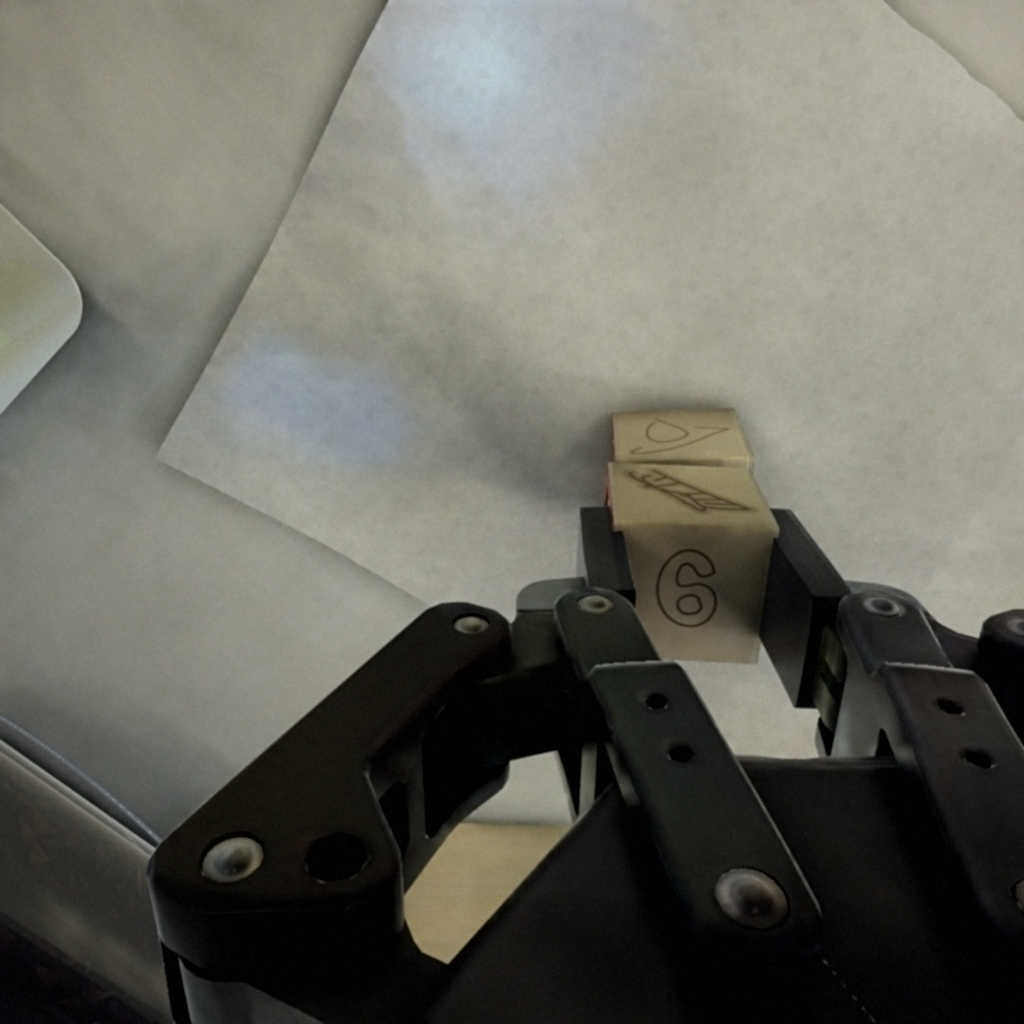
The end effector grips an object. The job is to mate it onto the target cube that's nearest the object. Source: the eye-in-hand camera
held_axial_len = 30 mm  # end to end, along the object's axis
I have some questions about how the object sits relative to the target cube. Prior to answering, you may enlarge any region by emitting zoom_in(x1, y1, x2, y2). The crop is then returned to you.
zoom_in(520, 390, 850, 720)
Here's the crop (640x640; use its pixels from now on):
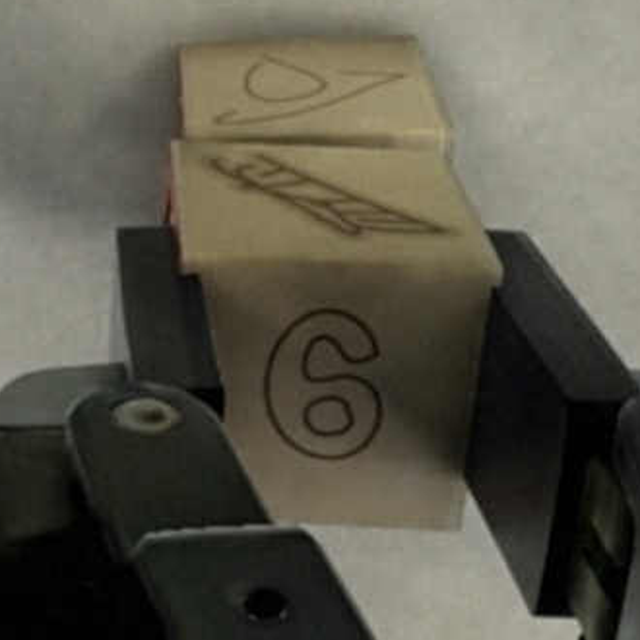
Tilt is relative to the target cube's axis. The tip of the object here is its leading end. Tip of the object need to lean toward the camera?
Yes
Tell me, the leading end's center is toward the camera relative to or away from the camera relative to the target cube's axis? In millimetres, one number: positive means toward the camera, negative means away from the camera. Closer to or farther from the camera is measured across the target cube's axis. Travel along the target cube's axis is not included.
1.7
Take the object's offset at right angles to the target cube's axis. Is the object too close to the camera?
Yes.
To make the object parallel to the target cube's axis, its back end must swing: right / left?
Left
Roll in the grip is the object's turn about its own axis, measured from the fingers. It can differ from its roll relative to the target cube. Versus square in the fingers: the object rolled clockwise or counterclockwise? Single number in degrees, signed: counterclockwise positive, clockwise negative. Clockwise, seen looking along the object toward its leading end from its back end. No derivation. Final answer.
-1
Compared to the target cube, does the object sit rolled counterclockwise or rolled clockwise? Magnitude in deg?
Clockwise, 5°
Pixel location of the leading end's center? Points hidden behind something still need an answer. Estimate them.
(292,266)
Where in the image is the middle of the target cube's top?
(315,250)
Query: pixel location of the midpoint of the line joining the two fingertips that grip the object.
(303,311)
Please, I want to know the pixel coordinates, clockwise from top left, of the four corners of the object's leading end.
(169,138), (443,149), (408,386), (152,374)
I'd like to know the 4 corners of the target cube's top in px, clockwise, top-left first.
(184,137), (455,129), (438,356), (186,360)
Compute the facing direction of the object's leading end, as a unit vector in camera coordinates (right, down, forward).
[0.06, -0.42, 0.91]
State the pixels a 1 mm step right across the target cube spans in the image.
8.8
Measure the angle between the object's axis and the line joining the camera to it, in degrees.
27°
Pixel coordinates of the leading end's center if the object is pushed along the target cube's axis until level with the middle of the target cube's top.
(288,242)
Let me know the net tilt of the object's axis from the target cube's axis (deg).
4°
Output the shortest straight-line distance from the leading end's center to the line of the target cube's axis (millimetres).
3.3 mm
